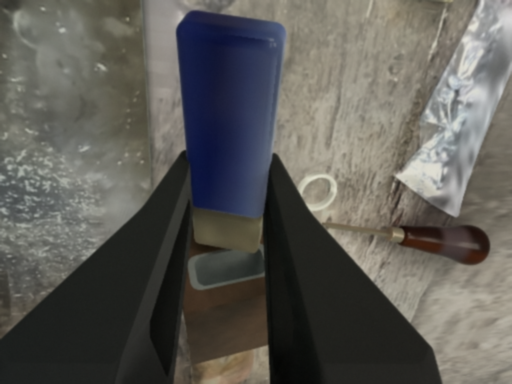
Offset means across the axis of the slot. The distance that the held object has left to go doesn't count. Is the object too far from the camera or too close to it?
Too far from the camera, by 7.8 mm.

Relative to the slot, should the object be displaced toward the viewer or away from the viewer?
Toward the viewer

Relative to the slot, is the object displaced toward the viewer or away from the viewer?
Away from the viewer

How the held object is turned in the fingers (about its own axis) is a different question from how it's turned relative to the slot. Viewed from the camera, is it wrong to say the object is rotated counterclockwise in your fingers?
Yes

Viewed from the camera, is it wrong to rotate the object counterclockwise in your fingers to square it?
No

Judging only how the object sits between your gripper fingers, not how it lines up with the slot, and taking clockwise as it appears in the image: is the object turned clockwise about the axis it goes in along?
Yes

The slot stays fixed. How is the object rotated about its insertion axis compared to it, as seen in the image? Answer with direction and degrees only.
clockwise 25 degrees

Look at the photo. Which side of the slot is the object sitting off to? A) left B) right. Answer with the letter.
A

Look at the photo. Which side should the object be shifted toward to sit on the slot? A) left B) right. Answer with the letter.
B

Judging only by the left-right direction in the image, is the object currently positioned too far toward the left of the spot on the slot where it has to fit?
Yes
